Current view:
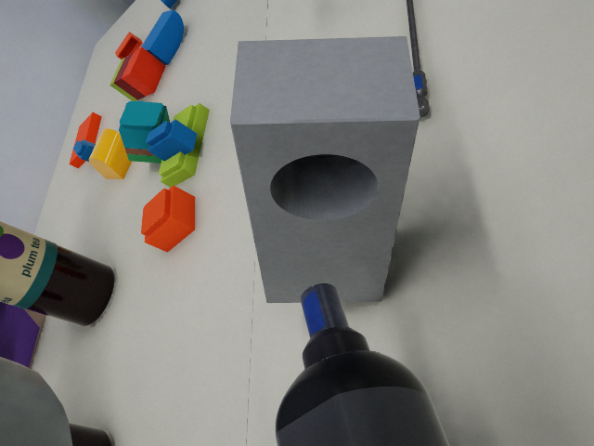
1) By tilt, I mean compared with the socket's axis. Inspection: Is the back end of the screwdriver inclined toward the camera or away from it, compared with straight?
The back end is inclined 9° toward the camera.
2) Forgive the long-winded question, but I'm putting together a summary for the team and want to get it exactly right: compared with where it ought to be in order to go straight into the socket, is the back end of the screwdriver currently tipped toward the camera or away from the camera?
Toward
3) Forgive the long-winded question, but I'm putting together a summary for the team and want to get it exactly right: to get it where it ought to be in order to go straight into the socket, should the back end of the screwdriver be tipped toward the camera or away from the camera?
Away
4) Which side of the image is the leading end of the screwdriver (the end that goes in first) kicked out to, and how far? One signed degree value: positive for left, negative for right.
12°
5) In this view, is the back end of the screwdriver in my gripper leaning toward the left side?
No
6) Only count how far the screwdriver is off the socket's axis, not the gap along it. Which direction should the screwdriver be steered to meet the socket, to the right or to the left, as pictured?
It should be steered to the right.
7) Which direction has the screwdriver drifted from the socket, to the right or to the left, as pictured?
It has drifted to the left.
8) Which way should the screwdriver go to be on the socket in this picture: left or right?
right
